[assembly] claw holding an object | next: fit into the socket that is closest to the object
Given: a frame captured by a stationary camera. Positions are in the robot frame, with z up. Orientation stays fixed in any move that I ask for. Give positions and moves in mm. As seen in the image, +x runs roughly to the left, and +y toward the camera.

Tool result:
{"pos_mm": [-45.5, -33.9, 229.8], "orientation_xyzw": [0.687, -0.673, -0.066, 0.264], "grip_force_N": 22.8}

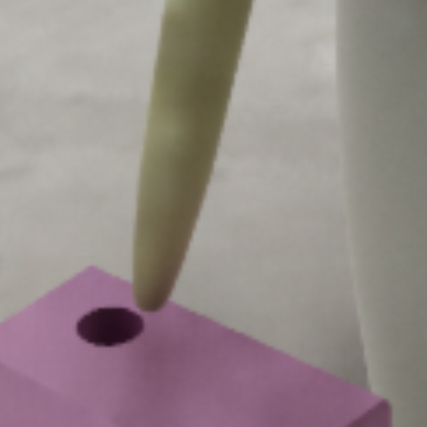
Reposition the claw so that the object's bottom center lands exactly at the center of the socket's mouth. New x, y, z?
[-42.4, -34.3, 227.9]
